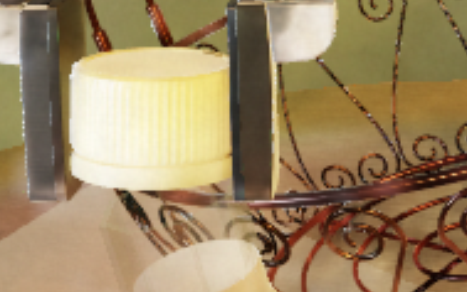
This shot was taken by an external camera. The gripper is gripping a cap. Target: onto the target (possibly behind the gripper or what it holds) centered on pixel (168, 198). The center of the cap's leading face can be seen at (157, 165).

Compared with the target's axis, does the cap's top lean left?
no
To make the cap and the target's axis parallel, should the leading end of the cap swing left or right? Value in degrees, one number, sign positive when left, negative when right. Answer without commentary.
-17
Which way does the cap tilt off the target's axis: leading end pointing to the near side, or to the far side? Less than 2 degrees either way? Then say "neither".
near side
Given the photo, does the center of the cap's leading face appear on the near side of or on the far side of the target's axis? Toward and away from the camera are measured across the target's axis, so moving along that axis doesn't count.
far side
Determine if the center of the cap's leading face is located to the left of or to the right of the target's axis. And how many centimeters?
0.0 cm
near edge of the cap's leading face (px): (167, 190)
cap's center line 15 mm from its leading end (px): (156, 88)
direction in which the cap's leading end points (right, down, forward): [-0.01, 0.99, 0.14]
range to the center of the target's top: 26.9 cm
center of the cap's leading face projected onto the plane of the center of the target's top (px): (166, 192)
